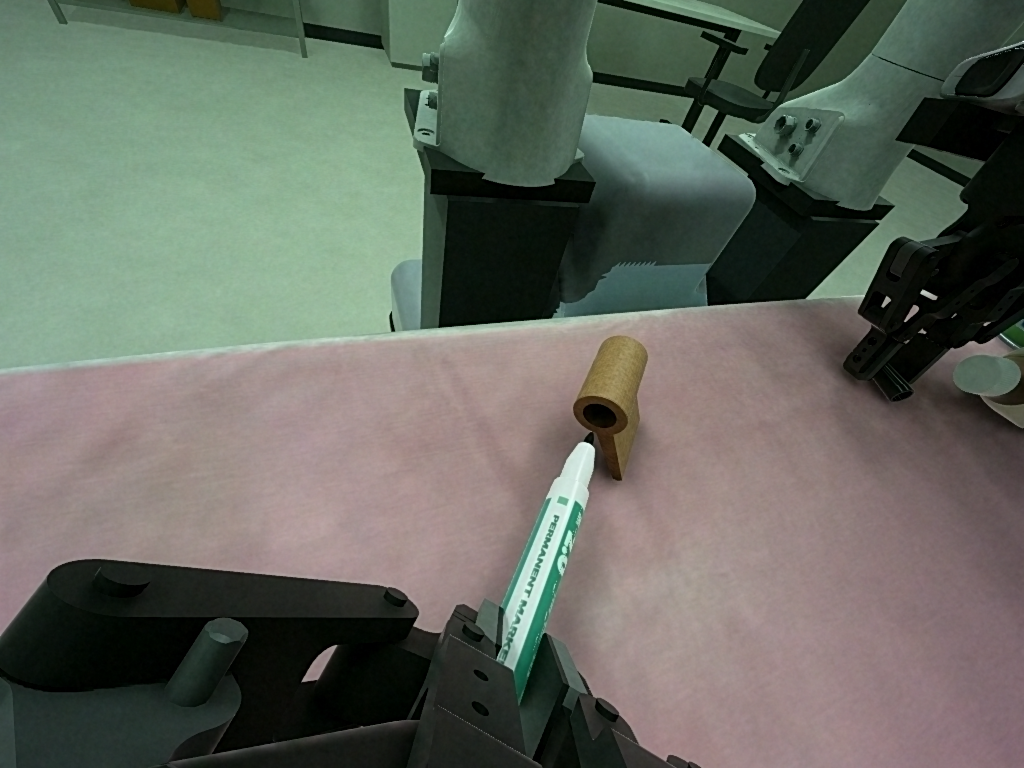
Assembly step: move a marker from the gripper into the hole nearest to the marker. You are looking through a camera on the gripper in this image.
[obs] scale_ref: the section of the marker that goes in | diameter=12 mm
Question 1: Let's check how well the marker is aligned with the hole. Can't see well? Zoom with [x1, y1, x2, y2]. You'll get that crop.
[520, 350, 670, 500]
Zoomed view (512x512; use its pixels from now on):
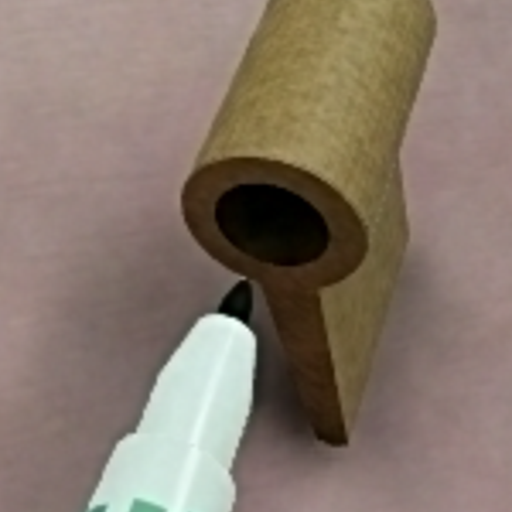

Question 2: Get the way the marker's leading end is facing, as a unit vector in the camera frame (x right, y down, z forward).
[0.41, -0.65, 0.65]

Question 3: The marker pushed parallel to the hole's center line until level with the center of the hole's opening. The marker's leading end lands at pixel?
[263, 237]

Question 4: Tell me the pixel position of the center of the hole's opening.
[271, 225]

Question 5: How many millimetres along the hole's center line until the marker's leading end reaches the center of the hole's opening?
9.0 mm

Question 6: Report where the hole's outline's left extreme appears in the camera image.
[215, 204]

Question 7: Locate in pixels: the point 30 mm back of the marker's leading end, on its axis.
[177, 464]

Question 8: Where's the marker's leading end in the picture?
[244, 284]

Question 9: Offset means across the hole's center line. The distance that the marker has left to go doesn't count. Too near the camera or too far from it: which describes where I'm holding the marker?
Too far from it.
